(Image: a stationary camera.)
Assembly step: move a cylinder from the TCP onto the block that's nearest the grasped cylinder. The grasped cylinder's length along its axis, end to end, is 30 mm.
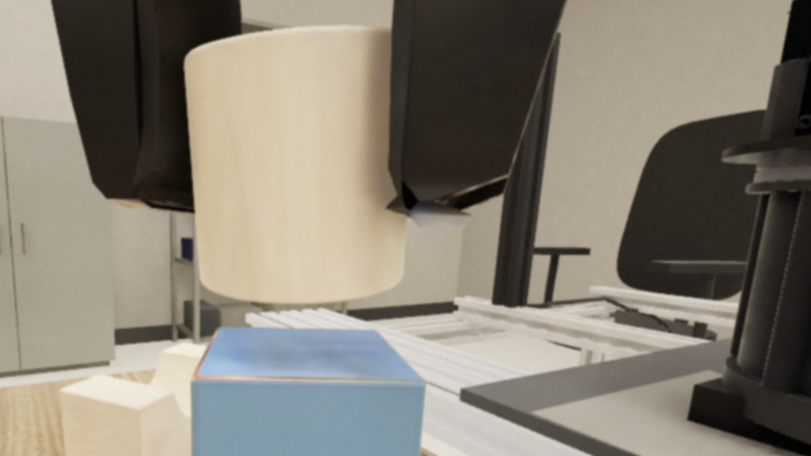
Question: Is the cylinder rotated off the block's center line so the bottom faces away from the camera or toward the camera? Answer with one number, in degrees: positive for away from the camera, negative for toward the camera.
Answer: 8
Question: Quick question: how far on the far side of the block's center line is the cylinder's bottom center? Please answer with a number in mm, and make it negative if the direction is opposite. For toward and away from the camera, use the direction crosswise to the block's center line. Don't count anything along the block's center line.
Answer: 0
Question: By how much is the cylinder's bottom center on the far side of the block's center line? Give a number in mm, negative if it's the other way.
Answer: 0
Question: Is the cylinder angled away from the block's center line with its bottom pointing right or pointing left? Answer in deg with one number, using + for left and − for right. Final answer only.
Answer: -3
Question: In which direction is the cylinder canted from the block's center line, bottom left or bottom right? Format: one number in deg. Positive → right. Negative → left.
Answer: 3
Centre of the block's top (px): [300, 348]
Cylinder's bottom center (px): [299, 275]
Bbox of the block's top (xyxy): [189, 325, 431, 382]
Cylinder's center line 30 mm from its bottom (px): [297, 49]
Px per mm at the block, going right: 6.6
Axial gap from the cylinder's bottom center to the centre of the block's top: 11 mm
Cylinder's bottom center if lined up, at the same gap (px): [303, 275]
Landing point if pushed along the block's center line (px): [297, 348]
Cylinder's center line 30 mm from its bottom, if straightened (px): [307, 55]
